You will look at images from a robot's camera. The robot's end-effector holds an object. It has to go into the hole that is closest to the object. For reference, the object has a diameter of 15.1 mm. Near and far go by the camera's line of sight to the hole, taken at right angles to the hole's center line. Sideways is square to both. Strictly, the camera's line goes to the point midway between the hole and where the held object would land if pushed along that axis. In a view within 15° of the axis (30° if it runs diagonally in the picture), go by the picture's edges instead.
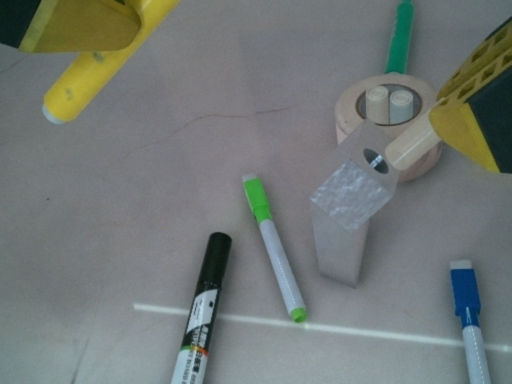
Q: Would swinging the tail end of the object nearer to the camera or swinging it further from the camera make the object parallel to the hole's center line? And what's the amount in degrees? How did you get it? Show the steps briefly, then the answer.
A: If it were straight, the object would be seen about 68° from end-on
It's seen about 57° from end-on
Its tail end leans 68 - 57 = 11° nearer to the camera, so its leading end points further from the camera
Answer: 11° further
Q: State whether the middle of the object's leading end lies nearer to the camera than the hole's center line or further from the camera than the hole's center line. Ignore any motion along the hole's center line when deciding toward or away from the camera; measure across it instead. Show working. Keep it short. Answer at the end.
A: Leading end at [396, 158], hole at [376, 161]
Gap along the axis ≈ 7.7 mm
Pushed straight in, it lands at [386, 167]
Its miss has a component of 2.7 px further from the camera
Scale that way ≈ 0.79 px/mm
Offset = 2.7 / 0.79 = 3.4 mm
Answer: Further
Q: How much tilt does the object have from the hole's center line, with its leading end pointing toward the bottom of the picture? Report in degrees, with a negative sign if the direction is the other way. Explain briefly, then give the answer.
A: Leading end at [396, 158]
20 mm back along its center line: [422, 135]
If it were straight, that would be at [424, 132]
The difference has a component of 1.2 px toward the bottom of the picture
At about 2.04 px/mm, that's 1.2 / 2.04 = 0.6 mm
Its tail end leans asin(0.6 / 20) = 2° that way, so its leading end points toward the top of the picture
Answer: -2
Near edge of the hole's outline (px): [370, 165]
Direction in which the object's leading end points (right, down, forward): [-0.49, 0.52, 0.70]
